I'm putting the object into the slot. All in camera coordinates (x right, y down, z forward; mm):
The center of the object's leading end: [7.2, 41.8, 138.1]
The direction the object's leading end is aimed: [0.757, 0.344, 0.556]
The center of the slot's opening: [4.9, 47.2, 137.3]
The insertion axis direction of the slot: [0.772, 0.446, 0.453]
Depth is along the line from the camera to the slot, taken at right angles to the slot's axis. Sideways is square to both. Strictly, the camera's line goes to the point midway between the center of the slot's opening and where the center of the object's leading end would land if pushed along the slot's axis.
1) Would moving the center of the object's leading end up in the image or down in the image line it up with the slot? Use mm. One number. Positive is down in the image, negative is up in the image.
+6
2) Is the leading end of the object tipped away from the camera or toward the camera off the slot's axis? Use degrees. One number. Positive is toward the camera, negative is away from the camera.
-5
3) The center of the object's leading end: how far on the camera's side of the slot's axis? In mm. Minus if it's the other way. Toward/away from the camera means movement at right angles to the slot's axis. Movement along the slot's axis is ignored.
+1
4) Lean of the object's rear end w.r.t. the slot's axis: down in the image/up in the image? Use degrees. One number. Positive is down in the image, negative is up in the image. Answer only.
+7
